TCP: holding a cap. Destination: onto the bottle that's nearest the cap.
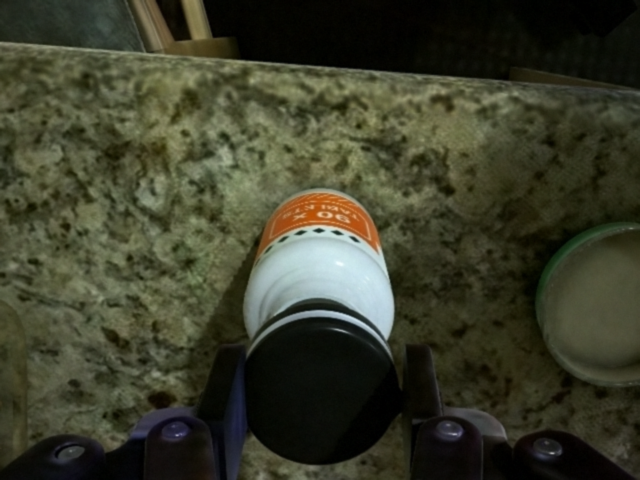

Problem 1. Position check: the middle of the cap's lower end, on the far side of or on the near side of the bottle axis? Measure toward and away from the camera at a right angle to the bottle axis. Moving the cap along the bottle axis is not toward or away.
Near side
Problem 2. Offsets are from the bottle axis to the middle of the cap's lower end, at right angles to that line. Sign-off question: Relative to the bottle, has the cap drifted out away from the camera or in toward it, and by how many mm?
In toward the camera, 2.4 mm
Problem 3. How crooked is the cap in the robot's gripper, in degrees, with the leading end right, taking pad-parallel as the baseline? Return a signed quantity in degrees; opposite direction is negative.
-0.6
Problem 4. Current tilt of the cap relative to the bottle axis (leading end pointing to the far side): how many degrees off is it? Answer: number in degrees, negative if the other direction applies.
0.4
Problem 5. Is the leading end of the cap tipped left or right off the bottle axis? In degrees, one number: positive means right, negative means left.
-1.1
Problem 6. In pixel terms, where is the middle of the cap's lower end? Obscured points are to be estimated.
(318, 372)
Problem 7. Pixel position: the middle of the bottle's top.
(318, 343)
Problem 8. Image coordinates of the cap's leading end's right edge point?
(393, 373)
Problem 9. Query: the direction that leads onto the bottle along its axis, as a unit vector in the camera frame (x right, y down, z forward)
[0.01, -0.29, 0.96]
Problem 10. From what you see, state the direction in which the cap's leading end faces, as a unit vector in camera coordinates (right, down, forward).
[-0.01, -0.28, 0.96]
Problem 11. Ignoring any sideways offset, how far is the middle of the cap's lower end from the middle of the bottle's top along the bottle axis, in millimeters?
22.9 mm
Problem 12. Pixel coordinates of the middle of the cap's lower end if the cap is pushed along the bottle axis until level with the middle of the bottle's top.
(319, 336)
